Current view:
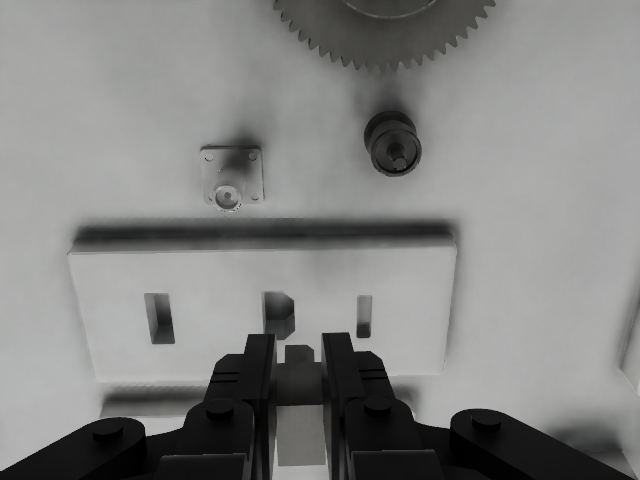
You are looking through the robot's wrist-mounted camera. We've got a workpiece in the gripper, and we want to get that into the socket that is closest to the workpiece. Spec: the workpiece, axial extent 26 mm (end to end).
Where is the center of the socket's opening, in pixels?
(278, 316)
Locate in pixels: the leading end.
(300, 367)
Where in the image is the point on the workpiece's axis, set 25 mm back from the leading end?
(300, 434)
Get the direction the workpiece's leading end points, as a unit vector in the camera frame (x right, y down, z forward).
[-0.03, -0.49, 0.87]
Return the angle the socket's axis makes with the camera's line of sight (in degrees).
35.1°
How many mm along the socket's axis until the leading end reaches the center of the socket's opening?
23 mm
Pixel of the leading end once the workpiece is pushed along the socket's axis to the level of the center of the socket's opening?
(300, 321)
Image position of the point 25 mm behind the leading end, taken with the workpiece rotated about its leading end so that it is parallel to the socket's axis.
(300, 432)
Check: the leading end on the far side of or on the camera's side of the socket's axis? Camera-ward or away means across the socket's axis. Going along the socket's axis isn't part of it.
far side
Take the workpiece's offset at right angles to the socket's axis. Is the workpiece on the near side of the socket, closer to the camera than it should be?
No
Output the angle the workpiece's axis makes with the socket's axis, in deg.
1.4°
